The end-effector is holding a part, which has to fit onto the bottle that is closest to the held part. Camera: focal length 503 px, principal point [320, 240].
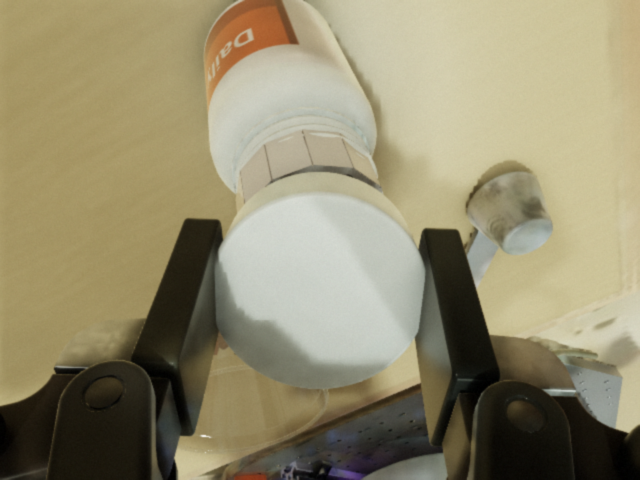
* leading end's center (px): [319, 265]
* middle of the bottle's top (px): [315, 226]
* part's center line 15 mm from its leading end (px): [318, 294]
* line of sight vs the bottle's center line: 45 deg
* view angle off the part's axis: 23 deg
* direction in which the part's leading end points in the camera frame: [0.01, -0.35, 0.94]
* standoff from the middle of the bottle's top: 1.5 cm
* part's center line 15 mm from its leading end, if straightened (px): [332, 318]
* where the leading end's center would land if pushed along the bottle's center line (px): [307, 221]
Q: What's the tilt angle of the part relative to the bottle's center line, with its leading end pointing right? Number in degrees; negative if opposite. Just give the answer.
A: 6
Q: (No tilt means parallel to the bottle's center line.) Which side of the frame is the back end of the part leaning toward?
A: Left
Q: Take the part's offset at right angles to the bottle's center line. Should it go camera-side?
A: No.
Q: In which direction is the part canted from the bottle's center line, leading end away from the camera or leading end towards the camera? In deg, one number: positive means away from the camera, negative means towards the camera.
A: 27
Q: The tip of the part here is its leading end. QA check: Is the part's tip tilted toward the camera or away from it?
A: The tip is tilted 27° away from the camera.
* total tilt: 28 deg
